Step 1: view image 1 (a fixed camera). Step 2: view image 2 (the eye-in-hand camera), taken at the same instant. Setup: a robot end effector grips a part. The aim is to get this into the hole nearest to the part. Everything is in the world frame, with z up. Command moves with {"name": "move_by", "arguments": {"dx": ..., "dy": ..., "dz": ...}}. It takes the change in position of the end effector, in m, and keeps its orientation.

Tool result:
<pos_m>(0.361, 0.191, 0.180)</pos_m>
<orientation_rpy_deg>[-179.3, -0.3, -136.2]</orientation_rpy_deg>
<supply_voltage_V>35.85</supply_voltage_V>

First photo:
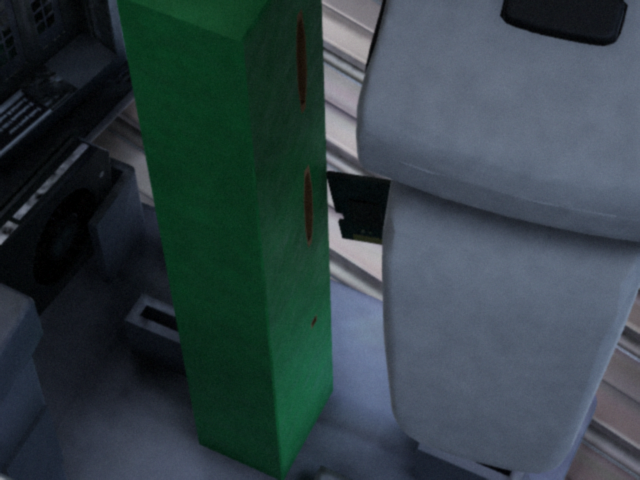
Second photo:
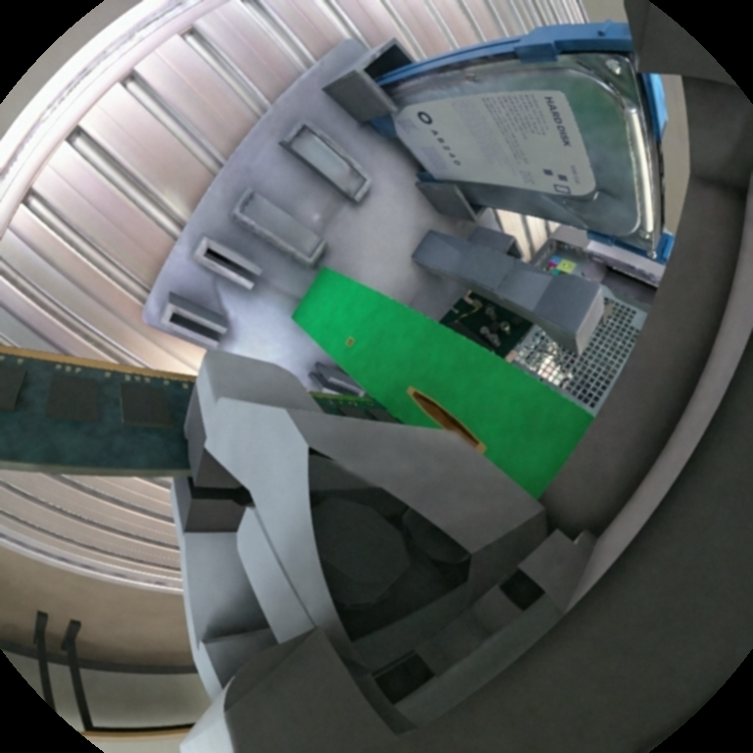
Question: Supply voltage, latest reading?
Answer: 35.85 V
